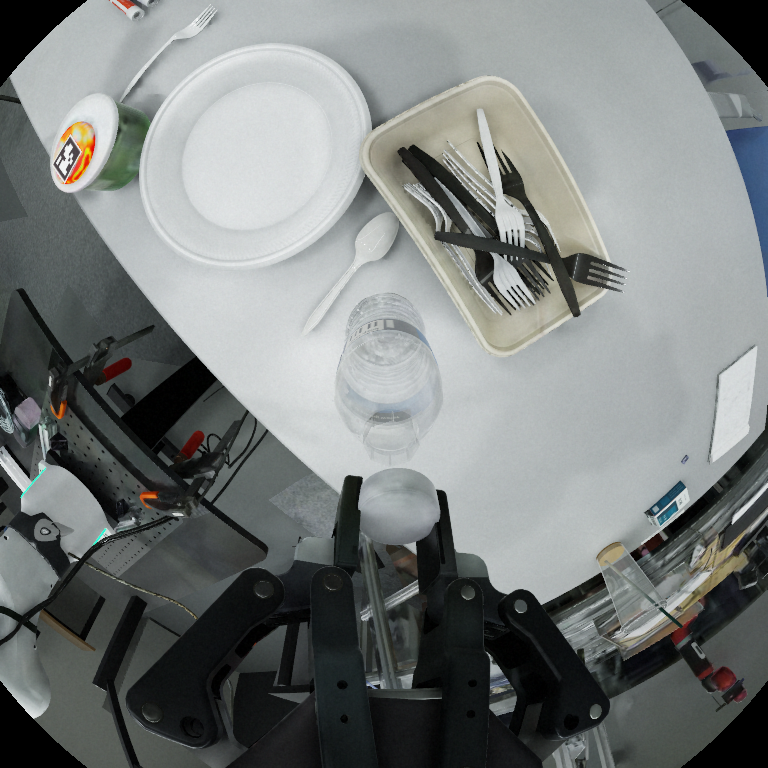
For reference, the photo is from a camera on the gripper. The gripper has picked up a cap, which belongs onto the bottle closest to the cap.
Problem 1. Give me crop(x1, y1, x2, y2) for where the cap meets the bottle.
crop(290, 400, 460, 570)
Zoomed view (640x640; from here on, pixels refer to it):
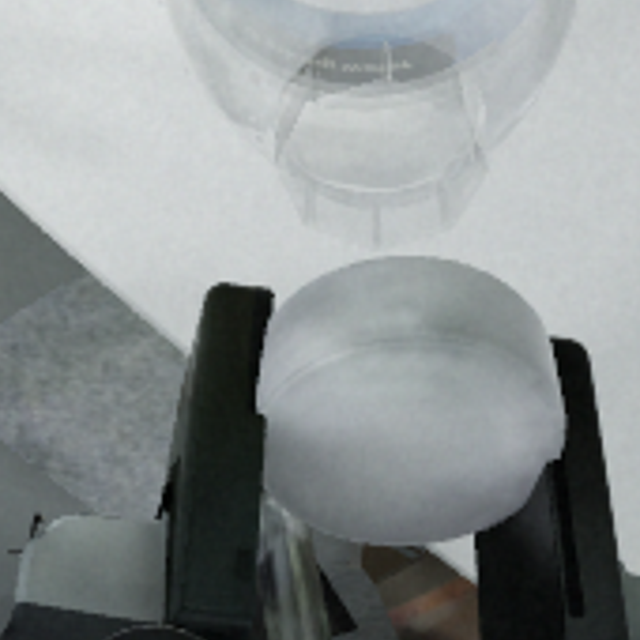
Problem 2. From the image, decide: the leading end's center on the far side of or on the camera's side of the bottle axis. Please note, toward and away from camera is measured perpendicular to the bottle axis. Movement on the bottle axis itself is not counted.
Far side
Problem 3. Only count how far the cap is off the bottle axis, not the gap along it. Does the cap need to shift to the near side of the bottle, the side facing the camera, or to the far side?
near
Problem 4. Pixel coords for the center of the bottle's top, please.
(383, 169)
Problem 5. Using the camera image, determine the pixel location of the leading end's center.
(402, 365)
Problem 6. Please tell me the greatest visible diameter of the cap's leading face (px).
298
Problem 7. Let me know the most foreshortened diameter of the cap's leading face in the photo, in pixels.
213
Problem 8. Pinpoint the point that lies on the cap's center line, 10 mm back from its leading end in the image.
(406, 437)
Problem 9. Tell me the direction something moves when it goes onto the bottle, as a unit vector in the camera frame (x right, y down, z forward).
[-0.01, -0.42, 0.91]
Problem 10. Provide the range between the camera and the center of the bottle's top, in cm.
14.3 cm
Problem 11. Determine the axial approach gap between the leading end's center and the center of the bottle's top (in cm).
2.6
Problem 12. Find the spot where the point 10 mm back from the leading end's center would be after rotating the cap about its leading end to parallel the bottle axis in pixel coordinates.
(406, 438)
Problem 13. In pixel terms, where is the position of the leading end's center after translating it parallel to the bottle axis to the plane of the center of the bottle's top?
(392, 212)
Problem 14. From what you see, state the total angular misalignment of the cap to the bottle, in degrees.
1
